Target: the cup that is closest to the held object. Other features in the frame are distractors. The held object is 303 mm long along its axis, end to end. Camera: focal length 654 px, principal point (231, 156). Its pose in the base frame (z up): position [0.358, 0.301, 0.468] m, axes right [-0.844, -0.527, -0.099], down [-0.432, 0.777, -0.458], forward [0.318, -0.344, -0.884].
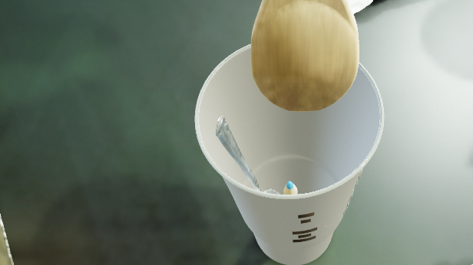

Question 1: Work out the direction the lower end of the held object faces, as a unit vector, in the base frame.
[-0.07, 0.12, -0.99]
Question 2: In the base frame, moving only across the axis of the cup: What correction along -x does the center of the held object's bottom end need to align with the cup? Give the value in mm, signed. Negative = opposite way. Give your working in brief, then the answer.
Move right ≈ -8.3 mm, along [-0.86, -0.51, 0.00]
Move farther from the camera ≈ 11.1 mm, along [0.51, -0.86, 0.00]
x: -8.3 × -0.86 + 11.1 × 0.51 = 12.8 mm
Final answer: -12.8
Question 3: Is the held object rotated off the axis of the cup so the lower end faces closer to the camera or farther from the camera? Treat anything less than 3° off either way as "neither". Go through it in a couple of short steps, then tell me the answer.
If it were straight, the held object would be seen about 31° from end-on
It's seen about 39° from end-on
Its rear end leans 39 - 31 = 8° farther from the camera, so its lower end points closer to the camera
Final answer: Closer
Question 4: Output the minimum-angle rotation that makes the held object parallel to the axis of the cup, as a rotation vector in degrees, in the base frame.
[-7, -4, 0]
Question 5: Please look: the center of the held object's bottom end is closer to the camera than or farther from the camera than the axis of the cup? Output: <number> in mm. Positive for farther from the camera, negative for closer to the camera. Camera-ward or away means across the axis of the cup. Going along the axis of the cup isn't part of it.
-11.1
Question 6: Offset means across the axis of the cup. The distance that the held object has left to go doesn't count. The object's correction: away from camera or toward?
Away from the camera.
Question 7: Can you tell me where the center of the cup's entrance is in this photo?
(287, 111)
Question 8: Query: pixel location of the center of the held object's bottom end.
(304, 108)
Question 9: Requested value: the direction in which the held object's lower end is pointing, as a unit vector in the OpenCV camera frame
[0.09, 0.57, 0.81]
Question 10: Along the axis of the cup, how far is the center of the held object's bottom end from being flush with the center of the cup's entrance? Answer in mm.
21.0 mm
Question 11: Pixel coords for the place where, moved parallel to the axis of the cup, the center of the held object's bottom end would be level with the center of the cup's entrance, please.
(304, 129)
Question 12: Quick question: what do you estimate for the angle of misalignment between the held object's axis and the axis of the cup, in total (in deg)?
8°
